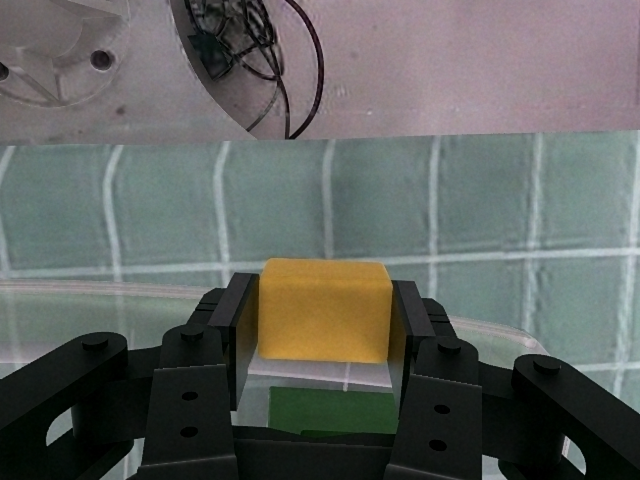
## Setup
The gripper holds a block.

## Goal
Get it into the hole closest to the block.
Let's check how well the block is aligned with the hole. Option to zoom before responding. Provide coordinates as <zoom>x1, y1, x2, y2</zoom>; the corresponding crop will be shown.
<zoom>120, 110, 490, 480</zoom>
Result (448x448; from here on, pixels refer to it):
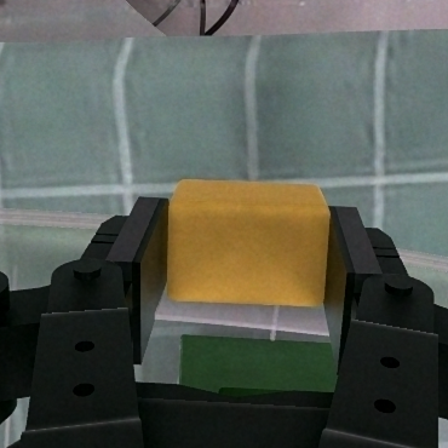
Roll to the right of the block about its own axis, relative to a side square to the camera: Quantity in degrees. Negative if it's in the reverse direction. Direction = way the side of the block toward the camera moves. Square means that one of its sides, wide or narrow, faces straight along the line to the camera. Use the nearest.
1
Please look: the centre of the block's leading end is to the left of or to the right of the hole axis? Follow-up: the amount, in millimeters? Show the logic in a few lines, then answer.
Leading end at (245,287), hole at (292,415)
Gap along the axis ≈ 32.6 mm
Pushed straight in, it lands at (232,408)
Its miss has a component of 60.5 px to the left
Scale that way ≈ 3.98 px/mm
Offset = 60.5 / 3.98 = 15.2 mm
So: Left, 15.2 mm
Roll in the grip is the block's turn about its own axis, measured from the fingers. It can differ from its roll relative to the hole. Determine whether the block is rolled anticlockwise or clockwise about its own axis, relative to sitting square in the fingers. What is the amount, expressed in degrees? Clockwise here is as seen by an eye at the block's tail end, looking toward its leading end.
Anticlockwise, 1°
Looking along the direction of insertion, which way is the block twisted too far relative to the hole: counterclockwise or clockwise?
clockwise
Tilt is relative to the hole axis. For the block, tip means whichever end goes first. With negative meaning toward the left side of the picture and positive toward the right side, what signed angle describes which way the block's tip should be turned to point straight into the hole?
-3°
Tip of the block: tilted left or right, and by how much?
Right by 3°
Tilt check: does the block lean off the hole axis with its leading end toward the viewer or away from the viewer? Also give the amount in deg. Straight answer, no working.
Away, 1°
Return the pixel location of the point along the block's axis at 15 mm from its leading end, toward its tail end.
(247,227)
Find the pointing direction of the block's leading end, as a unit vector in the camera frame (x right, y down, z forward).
[-0.04, 0.98, 0.20]
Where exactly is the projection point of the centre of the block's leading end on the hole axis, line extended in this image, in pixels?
(307,293)
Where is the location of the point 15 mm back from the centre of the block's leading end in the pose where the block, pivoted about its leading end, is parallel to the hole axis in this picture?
(251,227)
